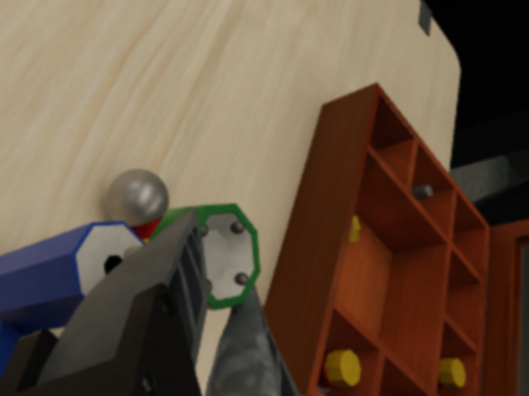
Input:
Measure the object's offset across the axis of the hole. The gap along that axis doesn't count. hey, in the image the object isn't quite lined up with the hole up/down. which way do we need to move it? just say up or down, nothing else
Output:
down

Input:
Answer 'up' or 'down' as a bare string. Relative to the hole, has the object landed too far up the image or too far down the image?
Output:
up

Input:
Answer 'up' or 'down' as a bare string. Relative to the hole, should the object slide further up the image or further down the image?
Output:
down

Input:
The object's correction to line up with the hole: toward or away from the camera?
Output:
Away

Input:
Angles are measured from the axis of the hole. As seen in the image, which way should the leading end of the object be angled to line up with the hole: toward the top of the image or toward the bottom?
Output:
bottom

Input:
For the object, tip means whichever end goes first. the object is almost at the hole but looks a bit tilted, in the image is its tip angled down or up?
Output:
its tip is angled up.
